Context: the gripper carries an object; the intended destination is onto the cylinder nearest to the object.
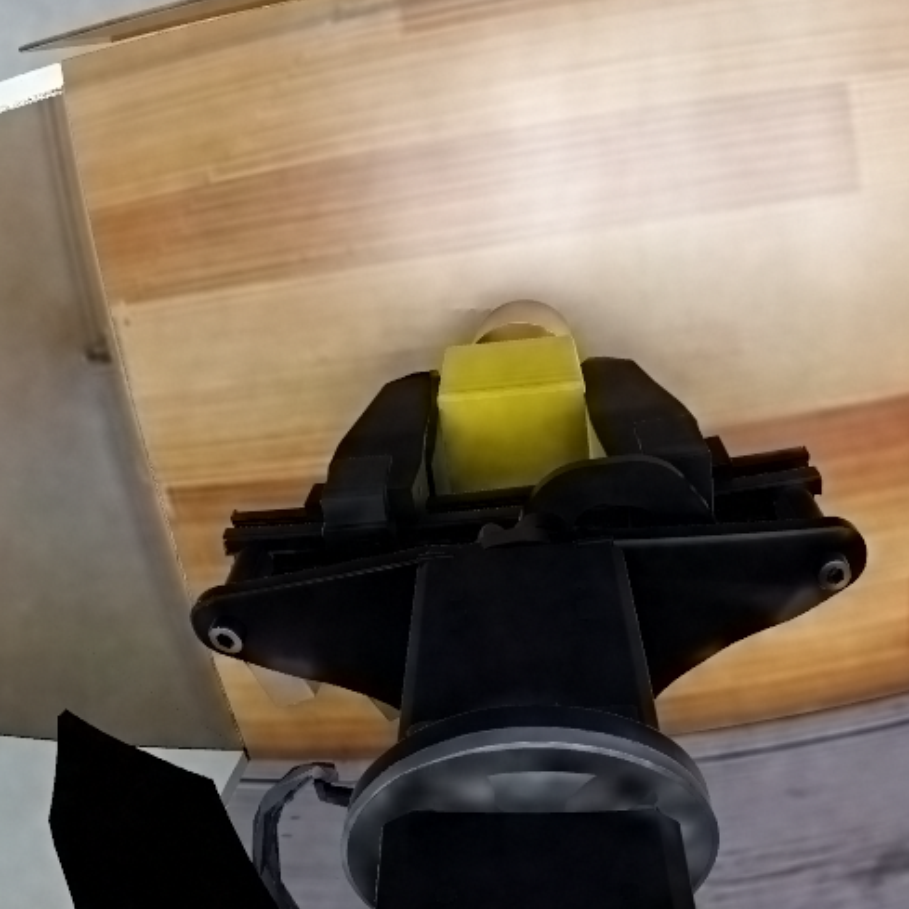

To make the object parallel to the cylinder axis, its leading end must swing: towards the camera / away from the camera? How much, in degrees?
Away, 5°
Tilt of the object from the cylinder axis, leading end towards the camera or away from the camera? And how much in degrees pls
Towards, 5°
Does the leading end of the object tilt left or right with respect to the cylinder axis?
Left
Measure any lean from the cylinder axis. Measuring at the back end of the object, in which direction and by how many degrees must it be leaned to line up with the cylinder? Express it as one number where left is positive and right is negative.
+5°
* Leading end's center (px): (515, 401)
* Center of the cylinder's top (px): (520, 379)
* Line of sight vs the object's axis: 23°
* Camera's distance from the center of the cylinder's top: 21.1 cm
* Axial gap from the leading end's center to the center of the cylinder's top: 18.3 mm
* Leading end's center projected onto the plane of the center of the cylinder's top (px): (519, 379)
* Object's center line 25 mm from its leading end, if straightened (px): (508, 440)
